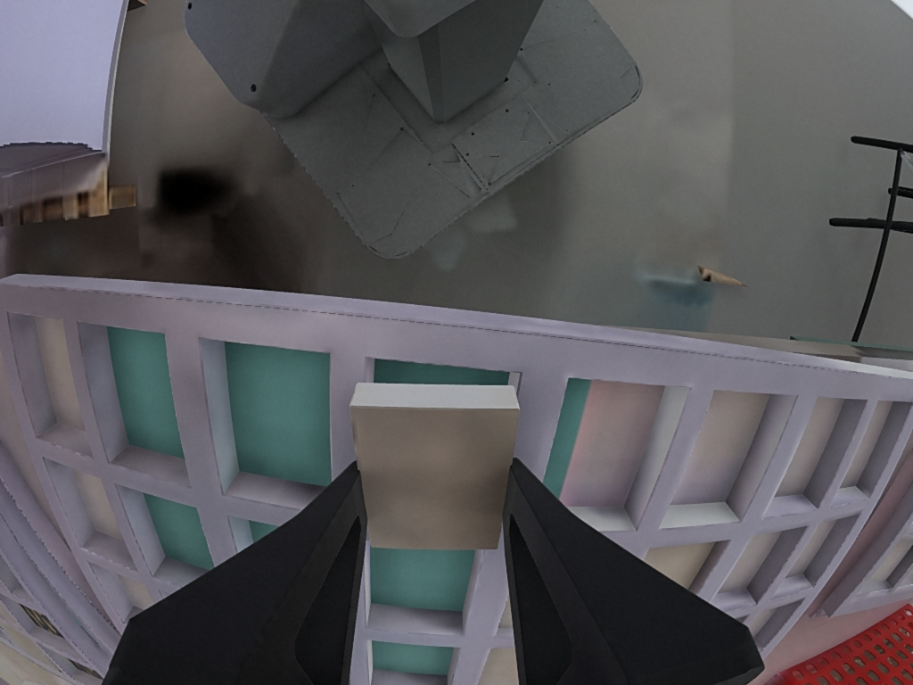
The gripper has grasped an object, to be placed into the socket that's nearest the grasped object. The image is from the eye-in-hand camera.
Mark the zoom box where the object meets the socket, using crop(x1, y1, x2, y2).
crop(250, 220, 630, 600)
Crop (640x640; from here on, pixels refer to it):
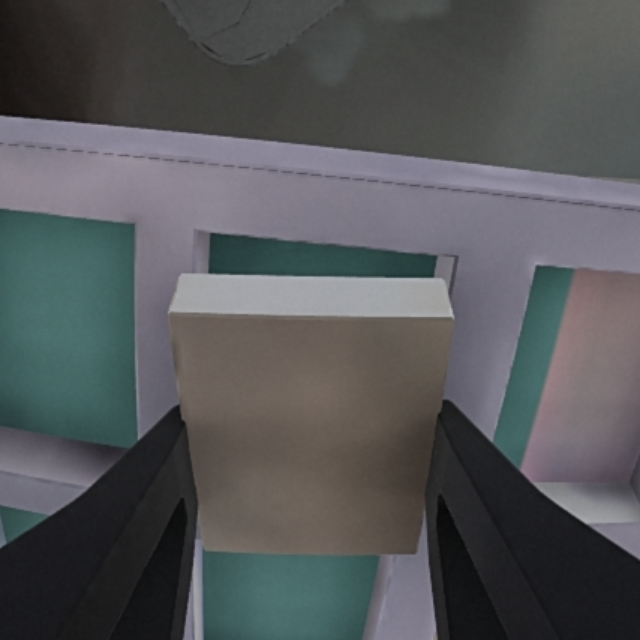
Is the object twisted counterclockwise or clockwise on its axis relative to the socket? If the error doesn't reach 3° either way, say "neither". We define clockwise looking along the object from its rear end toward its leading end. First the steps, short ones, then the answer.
Across its leading end, its midline runs from (195, 407) to (427, 412)
Matched to the socket, that would run from (194, 400) to (425, 419)
So it's rolled about 5° counterclockwise
So: counterclockwise
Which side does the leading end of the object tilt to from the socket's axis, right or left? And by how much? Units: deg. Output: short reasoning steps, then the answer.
Leading end at (311, 411)
10 mm back along its center line: (310, 457)
If it were straight, that would be at (309, 449)
The difference has a component of 1.2 px right
At about 6.72 px/mm, that's 1.2 / 6.72 = 0.2 mm
Its rear end leans asin(0.2 / 10) = 1° that way, so its leading end points left
So: left, 1°
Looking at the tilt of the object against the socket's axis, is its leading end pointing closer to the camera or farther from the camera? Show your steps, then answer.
If it were straight, the object would be seen about 35° from end-on
It's seen about 44° from end-on
Its rear end leans 44 - 35 = 9° farther from the camera, so its leading end points closer to the camera
So: closer
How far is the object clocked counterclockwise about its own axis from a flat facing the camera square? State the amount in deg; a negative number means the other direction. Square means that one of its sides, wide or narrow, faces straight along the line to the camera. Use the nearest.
1
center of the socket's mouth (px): (309, 396)
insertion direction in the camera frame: [-0.01, -0.32, 0.95]
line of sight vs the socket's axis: 34°
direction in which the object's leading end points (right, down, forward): [-0.02, -0.46, 0.89]
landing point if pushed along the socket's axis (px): (312, 386)
